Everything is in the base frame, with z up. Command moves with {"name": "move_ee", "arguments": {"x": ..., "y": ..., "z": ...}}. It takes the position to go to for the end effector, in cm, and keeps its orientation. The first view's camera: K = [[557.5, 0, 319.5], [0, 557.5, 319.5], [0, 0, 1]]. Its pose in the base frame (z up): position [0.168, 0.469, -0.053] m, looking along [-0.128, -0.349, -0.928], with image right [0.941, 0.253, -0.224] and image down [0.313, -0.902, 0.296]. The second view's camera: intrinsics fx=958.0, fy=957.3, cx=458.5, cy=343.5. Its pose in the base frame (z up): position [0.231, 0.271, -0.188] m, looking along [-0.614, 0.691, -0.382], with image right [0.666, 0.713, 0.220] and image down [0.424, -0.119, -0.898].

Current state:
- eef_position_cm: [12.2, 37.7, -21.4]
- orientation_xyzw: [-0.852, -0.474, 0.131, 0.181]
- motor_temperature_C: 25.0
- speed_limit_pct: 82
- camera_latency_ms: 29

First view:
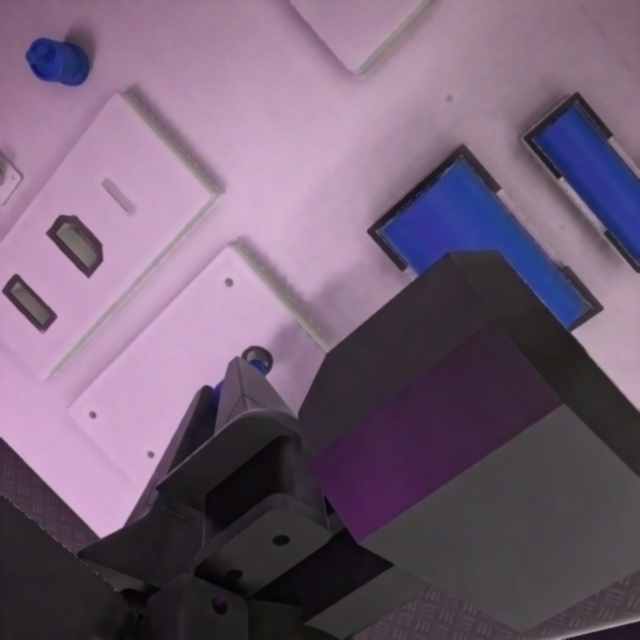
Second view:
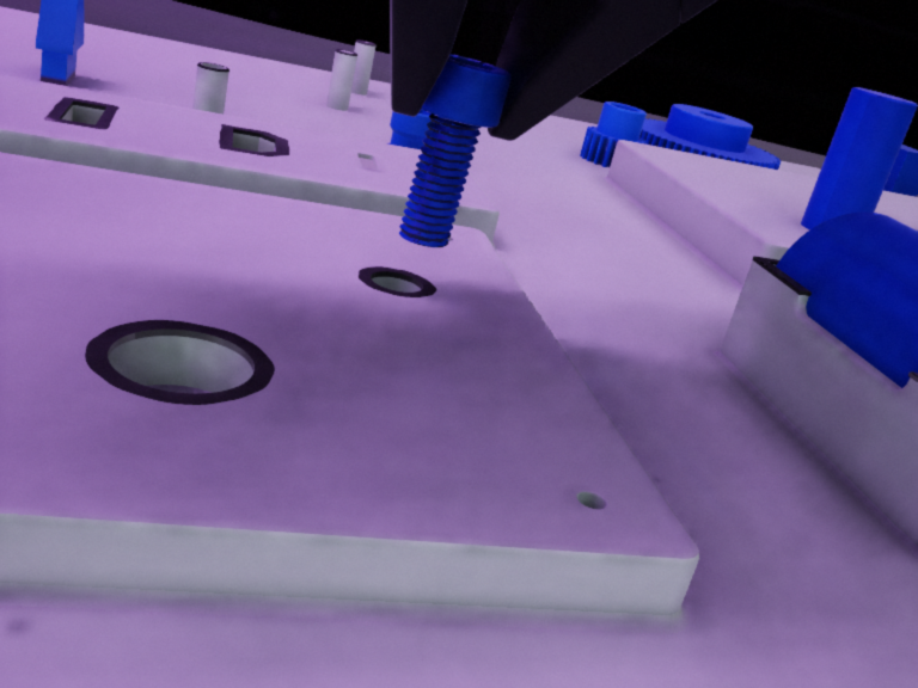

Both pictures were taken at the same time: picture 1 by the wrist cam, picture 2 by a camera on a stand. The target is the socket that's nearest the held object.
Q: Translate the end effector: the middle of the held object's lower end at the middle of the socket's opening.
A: {"name": "move_ee", "arguments": {"x": 11.9, "y": 37.6, "z": -22.3}}
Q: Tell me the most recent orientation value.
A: [-0.852, -0.474, 0.131, 0.181]
